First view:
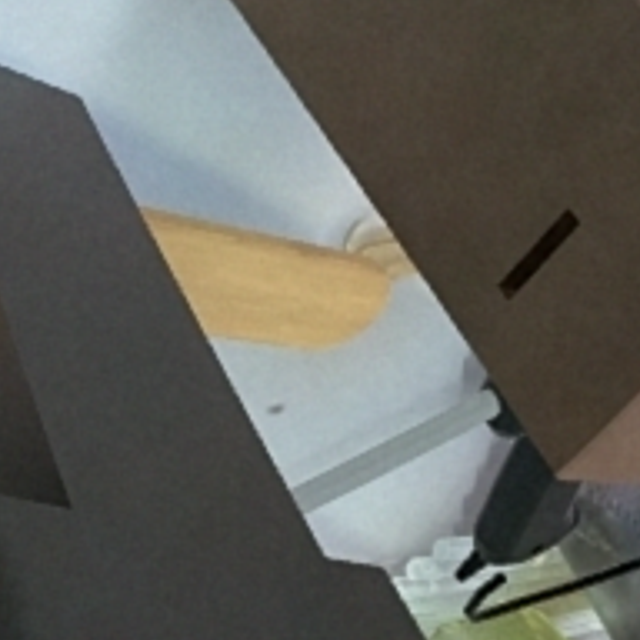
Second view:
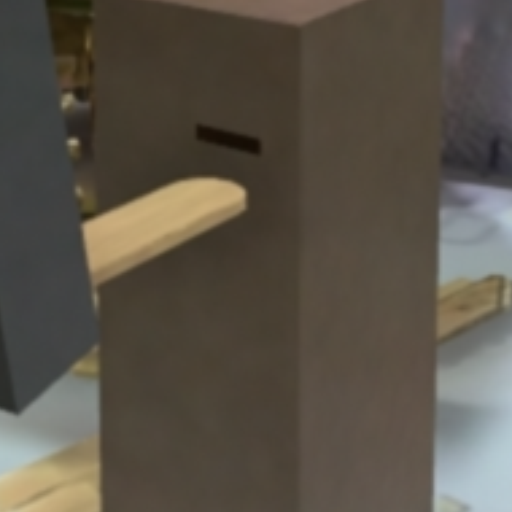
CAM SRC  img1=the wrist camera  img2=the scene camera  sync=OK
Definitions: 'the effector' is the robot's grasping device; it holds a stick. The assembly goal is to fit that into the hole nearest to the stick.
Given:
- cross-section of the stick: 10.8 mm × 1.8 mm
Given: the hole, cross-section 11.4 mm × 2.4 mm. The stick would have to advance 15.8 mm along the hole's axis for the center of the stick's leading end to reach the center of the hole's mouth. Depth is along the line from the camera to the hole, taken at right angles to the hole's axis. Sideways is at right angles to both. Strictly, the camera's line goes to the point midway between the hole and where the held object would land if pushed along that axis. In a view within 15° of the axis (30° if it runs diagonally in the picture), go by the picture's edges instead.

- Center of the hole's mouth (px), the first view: (538, 255)
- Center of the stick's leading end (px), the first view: (375, 310)
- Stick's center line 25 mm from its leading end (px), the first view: (182, 277)
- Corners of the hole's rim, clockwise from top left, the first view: (568, 206), (581, 223), (508, 302), (496, 285)
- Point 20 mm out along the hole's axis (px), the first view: (416, 218)
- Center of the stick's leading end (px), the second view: (228, 186)
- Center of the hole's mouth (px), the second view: (227, 139)
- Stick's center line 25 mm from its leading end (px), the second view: (109, 243)
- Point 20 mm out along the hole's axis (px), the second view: (143, 180)
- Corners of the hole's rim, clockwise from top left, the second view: (195, 123), (260, 139), (260, 155), (195, 139)
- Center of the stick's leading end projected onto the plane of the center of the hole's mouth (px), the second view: (292, 153)
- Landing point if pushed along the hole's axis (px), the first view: (472, 331)
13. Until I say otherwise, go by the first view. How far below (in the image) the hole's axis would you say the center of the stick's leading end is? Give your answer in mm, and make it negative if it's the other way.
9.3
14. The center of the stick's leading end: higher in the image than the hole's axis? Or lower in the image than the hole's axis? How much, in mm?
Lower, 9.3 mm
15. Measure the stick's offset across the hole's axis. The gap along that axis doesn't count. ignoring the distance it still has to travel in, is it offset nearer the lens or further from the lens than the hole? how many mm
further from the lens, 5.9 mm
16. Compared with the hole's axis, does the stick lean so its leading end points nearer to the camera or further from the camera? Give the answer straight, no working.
Further
